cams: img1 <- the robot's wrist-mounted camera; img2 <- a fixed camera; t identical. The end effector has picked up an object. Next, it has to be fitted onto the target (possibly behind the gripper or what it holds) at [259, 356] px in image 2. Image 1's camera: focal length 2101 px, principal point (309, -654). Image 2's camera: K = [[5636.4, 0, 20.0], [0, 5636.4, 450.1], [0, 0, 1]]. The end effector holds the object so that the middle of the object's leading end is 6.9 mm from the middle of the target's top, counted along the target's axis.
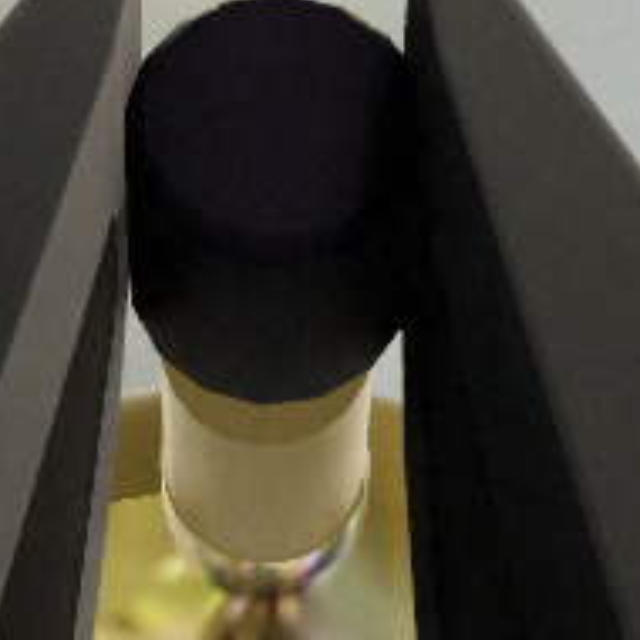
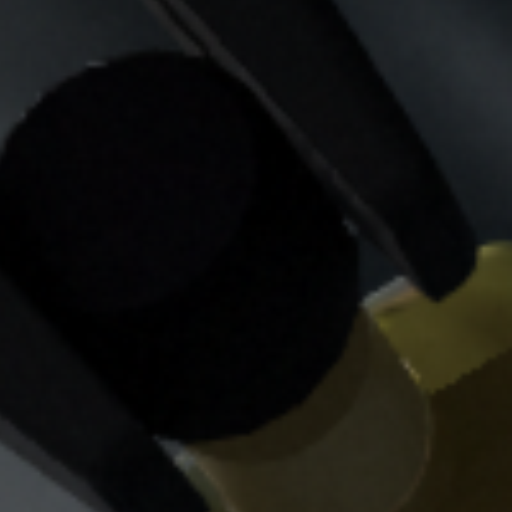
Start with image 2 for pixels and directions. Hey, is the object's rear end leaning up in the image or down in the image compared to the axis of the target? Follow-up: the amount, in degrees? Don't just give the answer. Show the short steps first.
Bottom at (217, 304)
10 mm back along its center line: (149, 219)
If it were straight, that would be at (156, 224)
The difference has a component of 5.9 px up in the image
At about 19.32 px/mm, that's 5.9 / 19.32 = 0.3 mm
Its rear end leans asin(0.3 / 10) = 2° that way, so its bottom points down in the image
Answer: Up, 2°
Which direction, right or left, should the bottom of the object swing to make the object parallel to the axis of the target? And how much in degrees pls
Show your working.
Bottom at (217, 304)
10 mm back along its center line: (149, 219)
If it were straight, that would be at (156, 224)
The difference has a component of 7.4 px left
At about 20.47 px/mm, that's 7.4 / 20.47 = 0.4 mm
Its rear end leans asin(0.4 / 10) = 2° that way, so its bottom points right
Answer: Left, 2°
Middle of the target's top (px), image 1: (267, 341)
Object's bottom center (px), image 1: (271, 266)
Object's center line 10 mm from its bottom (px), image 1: (275, 156)
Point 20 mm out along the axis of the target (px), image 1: (272, 107)
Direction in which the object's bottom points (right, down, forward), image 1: [-0.03, 0.81, 0.59]
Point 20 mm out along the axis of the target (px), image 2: (141, 197)
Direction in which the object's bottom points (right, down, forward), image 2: [0.35, 0.38, 0.86]
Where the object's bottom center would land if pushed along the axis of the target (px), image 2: (256, 357)
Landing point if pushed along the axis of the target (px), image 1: (269, 342)
